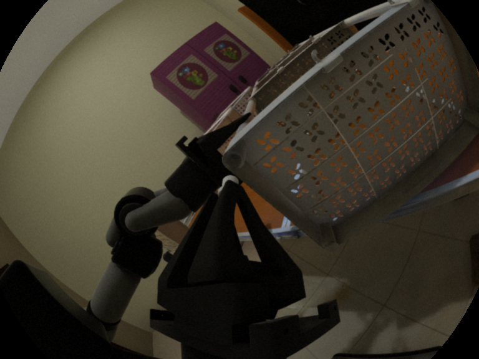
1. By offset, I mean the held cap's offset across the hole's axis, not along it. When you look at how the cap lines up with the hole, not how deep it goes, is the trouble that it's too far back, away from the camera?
Yes
